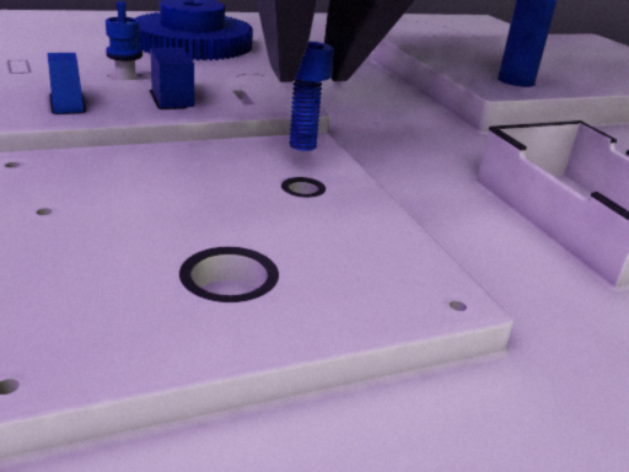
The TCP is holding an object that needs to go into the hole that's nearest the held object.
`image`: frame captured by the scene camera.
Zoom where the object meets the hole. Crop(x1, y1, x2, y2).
crop(150, 30, 350, 230)
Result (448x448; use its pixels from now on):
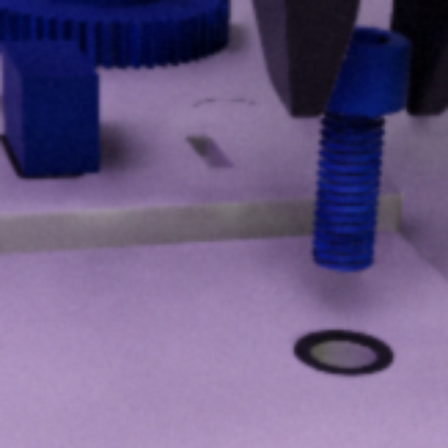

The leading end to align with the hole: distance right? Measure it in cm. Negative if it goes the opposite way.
0.12

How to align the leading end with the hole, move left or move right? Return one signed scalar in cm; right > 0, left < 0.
0.12

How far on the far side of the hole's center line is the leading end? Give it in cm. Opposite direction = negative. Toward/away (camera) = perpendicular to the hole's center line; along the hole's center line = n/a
0.61

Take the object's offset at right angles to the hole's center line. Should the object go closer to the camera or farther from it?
Closer

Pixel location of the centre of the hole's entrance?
(343, 351)

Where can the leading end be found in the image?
(342, 260)

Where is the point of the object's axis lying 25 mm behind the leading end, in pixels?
(357, 64)

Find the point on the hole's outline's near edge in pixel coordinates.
(342, 367)

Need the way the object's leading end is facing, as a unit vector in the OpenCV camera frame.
[-0.08, 0.88, 0.47]

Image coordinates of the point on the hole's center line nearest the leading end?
(350, 279)

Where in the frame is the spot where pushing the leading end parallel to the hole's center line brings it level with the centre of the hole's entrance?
(336, 330)

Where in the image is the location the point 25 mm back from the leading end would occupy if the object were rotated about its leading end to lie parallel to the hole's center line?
(358, 66)
